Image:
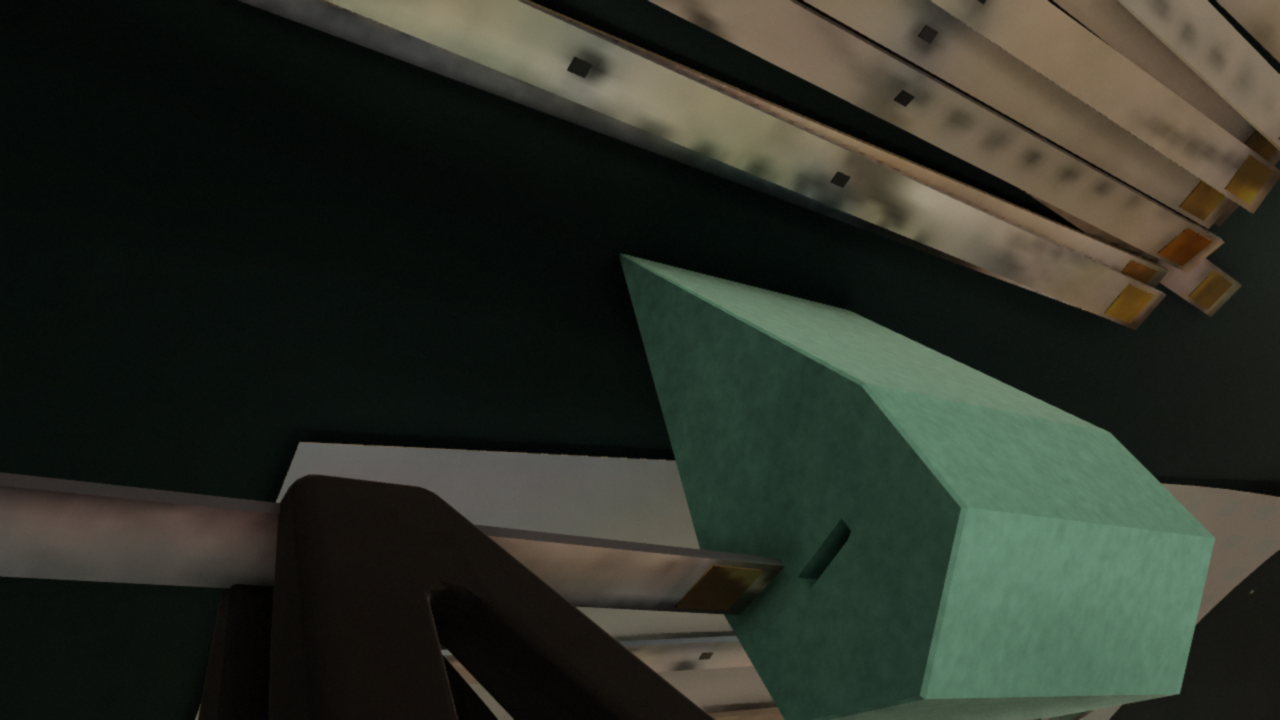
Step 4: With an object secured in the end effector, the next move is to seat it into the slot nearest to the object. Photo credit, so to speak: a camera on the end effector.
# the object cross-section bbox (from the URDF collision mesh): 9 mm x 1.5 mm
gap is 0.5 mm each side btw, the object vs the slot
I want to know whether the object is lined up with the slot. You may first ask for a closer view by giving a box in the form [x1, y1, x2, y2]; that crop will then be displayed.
[520, 340, 900, 720]
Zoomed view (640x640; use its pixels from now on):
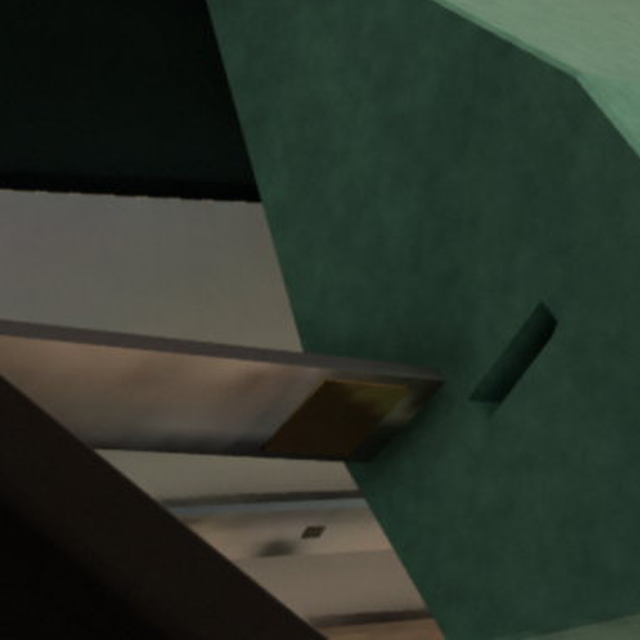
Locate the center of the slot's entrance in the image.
(512, 364)
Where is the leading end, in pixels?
(403, 415)
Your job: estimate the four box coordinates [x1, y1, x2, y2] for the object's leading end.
[361, 367, 446, 463]
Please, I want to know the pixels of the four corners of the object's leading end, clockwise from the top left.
(436, 367), (446, 381), (370, 463), (361, 449)
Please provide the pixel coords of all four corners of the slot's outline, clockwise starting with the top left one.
(541, 300), (560, 325), (483, 426), (466, 400)
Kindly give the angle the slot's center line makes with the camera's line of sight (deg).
44°
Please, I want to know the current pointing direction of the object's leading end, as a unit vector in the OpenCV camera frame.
[0.68, 0.18, 0.72]
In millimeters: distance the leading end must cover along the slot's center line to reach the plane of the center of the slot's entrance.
1.8 mm
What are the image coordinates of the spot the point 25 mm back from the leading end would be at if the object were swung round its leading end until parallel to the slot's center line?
(122, 400)
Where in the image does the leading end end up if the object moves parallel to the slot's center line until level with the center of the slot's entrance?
(421, 416)
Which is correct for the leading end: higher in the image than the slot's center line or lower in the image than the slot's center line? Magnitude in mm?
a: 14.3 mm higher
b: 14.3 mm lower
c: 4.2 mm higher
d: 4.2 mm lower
d
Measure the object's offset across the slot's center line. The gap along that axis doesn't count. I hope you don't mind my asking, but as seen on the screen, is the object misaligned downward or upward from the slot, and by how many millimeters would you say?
Downward, 4.2 mm
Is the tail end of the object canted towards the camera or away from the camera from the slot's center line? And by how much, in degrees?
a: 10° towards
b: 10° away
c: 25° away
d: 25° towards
a
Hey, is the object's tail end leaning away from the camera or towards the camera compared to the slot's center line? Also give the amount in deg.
towards, 10°
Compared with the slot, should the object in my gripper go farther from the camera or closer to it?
It should go closer to the camera.
